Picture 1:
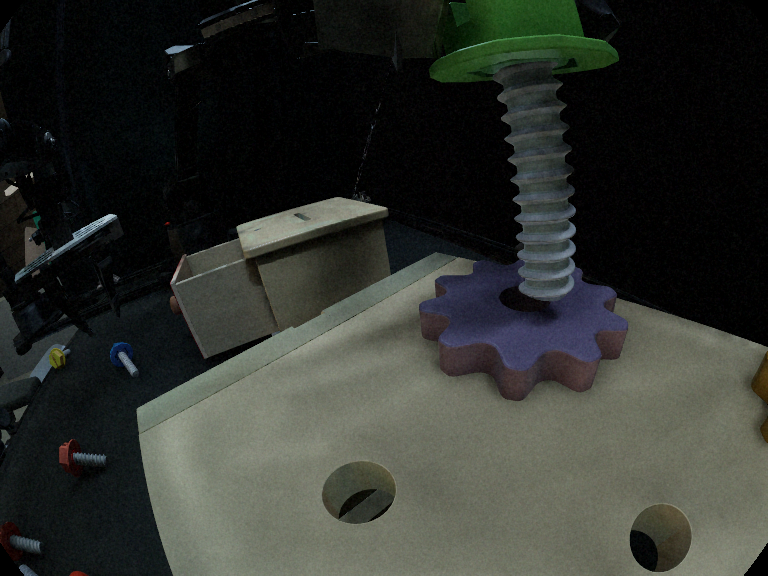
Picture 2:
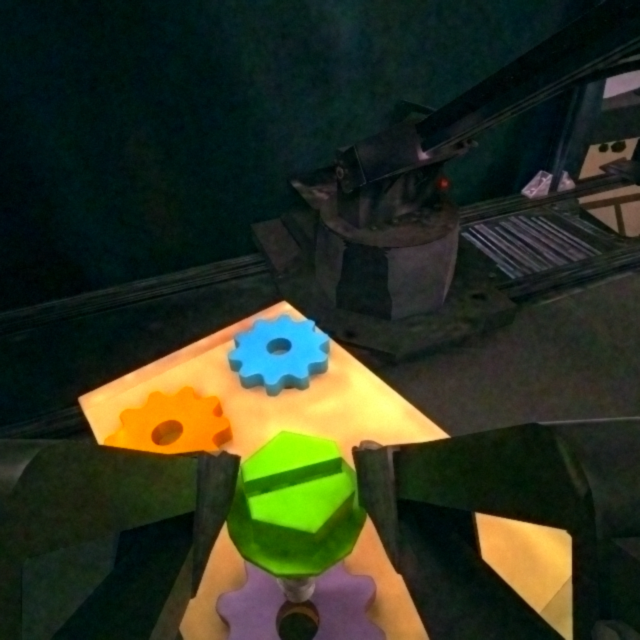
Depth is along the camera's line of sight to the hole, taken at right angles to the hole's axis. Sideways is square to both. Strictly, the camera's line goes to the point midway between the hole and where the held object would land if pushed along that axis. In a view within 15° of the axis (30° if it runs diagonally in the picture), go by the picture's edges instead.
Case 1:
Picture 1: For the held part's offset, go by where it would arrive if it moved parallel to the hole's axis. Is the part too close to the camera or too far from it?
Too close
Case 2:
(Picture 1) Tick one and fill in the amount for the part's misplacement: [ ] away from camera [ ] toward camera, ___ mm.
Toward camera, 7.2 mm
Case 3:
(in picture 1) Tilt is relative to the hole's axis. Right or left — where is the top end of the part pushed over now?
It is pushed over to the left.
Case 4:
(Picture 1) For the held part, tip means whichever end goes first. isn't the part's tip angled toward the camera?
no
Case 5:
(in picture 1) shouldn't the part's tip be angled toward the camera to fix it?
yes
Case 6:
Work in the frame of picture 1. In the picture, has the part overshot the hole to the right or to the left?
It has overshot to the right.
